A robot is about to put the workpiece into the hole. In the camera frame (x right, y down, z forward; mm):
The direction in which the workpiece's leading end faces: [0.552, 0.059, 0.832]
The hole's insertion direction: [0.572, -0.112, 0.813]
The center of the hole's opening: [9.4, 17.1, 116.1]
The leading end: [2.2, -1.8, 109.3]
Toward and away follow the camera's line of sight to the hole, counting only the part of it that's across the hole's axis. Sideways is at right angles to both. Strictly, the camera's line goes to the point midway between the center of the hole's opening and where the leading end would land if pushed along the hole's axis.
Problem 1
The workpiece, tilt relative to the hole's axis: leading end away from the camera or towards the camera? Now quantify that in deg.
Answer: 4 degrees away
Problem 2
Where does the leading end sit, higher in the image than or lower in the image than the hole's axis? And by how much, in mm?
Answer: 19.6 mm higher
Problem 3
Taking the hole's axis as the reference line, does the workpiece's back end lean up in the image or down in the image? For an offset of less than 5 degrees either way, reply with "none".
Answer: Up
